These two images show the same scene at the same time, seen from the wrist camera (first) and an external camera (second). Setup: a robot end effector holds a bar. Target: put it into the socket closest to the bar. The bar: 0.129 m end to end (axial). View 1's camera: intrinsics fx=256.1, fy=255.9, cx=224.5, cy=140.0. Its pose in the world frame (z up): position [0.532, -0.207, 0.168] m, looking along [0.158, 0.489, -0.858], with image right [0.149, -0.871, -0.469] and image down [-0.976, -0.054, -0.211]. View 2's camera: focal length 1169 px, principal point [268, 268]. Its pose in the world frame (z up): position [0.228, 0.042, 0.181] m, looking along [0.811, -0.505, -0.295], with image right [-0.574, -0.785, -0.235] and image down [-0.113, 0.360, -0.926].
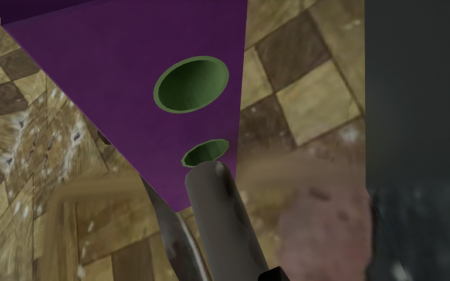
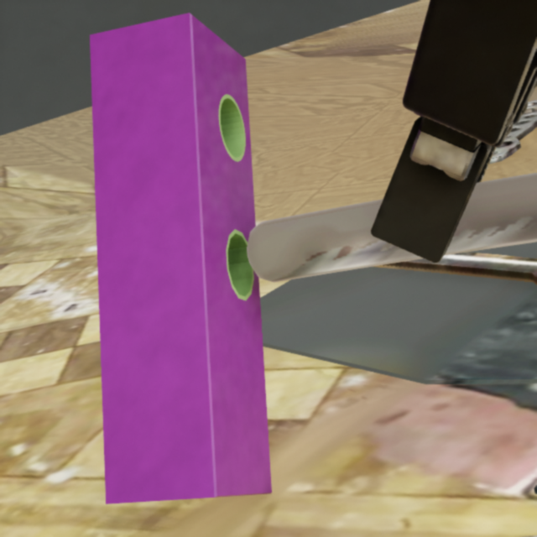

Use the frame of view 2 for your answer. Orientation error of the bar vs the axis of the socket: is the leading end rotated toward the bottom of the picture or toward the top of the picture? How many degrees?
1.1° down
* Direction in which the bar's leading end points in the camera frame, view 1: [-0.34, -0.83, 0.43]
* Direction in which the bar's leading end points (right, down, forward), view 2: [-0.90, 0.14, 0.41]
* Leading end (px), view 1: [203, 164]
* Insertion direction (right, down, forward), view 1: [-0.40, -0.81, 0.42]

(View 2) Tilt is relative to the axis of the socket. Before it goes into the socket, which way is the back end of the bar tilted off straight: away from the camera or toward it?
The back end is tilted 3.6° toward the camera.
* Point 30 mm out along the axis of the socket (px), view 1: [233, 216]
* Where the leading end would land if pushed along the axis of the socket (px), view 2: [236, 256]
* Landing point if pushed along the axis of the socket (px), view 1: [198, 154]

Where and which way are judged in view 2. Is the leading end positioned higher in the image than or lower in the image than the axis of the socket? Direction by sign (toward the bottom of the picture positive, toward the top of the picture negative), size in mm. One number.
-3

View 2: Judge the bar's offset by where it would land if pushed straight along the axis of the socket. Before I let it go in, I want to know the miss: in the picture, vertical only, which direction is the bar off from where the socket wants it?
Up
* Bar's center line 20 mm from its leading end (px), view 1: [218, 209]
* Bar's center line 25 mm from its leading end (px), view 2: [322, 242]
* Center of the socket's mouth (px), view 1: [205, 153]
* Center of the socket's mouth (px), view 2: [240, 265]
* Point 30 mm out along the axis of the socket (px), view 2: [327, 253]
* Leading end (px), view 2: [251, 254]

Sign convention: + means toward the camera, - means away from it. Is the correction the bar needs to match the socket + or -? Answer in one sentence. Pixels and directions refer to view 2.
The correction is -.

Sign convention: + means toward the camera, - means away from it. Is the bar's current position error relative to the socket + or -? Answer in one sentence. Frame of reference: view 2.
The error is +.

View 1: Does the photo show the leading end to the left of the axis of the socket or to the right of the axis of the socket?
Left

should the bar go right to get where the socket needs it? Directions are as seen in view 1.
yes
